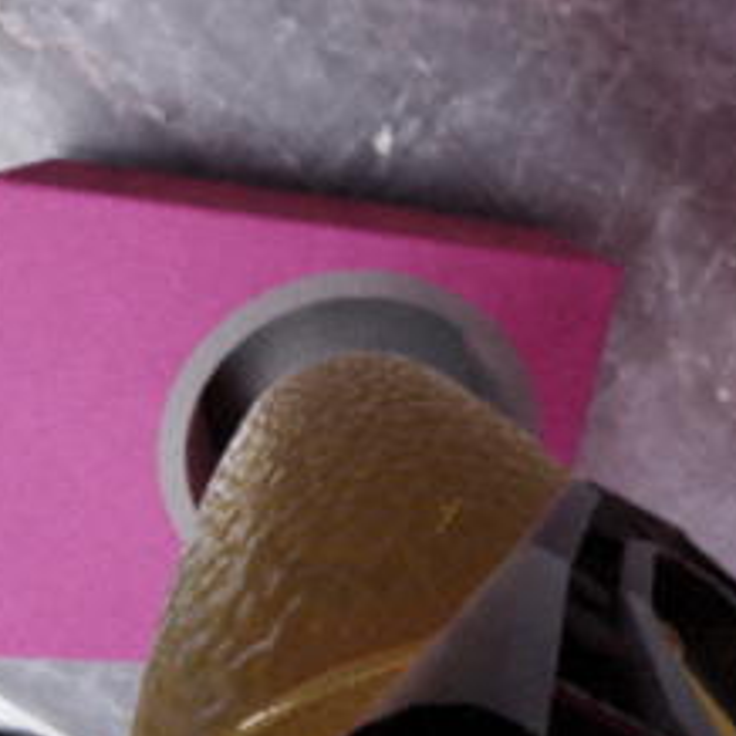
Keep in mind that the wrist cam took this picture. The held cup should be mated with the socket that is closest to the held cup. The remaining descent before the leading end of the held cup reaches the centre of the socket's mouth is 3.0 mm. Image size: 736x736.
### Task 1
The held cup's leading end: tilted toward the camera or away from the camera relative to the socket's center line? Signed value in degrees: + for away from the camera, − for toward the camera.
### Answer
-5.3
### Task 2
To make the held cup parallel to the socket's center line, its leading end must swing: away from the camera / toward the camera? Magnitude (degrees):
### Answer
away, 5.3°
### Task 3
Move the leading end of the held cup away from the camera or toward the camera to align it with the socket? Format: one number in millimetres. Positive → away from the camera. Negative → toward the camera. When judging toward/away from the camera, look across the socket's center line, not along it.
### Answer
+1
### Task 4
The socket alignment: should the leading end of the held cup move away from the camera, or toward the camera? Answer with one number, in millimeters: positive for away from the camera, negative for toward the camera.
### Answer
+1
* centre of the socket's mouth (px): (355, 456)
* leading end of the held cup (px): (356, 457)
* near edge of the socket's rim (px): (315, 301)
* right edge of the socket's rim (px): (514, 413)
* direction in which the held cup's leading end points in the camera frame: [-0.14, -0.35, 0.93]
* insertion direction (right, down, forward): [-0.12, -0.26, 0.96]
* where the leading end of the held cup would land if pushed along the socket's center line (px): (354, 450)
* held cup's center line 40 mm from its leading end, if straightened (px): (389, 586)
